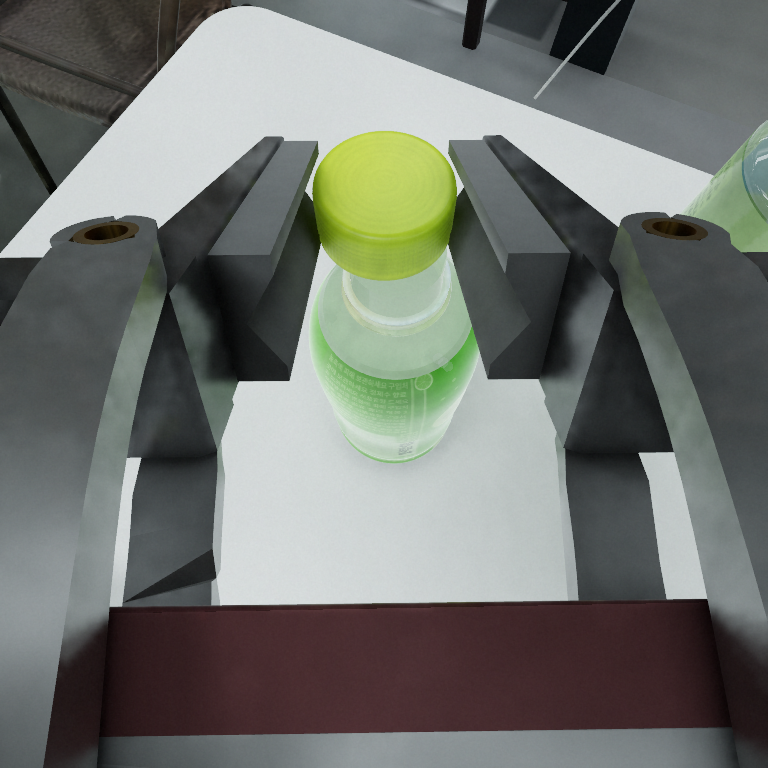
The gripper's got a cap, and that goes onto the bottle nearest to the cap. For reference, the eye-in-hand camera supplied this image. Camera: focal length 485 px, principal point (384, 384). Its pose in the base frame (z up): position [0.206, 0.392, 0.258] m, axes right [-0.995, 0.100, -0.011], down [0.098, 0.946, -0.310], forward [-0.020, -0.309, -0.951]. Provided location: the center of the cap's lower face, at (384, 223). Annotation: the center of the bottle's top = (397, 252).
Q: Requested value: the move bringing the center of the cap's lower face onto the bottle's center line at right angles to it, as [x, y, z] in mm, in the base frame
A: [-3.2, -1.4, 0.0]

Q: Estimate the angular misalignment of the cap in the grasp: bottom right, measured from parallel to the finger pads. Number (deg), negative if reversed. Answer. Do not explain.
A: 0

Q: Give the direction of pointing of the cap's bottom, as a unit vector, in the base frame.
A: [0.01, 0.06, -1.00]

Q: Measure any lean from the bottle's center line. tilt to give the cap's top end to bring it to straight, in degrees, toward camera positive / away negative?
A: +3°

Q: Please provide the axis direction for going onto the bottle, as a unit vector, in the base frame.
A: [0.00, 0.00, -1.00]

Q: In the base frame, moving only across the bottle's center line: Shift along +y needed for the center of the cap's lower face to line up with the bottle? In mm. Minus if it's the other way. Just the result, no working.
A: -1.4

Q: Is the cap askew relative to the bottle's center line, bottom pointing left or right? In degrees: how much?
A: 0°

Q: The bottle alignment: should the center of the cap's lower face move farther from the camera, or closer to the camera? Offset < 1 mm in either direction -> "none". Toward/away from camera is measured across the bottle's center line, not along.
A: Farther

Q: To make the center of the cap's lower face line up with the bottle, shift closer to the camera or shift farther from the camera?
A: Farther

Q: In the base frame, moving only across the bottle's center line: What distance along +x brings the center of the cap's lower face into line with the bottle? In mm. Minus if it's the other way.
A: -3.2
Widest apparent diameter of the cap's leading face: 134 px
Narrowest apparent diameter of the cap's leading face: 108 px
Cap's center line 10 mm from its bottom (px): (384, 191)
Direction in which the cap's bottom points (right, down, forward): [0.00, 0.36, 0.93]
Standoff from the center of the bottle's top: 14.2 mm
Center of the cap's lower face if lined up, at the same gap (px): (398, 217)
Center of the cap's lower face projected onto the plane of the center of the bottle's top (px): (385, 258)
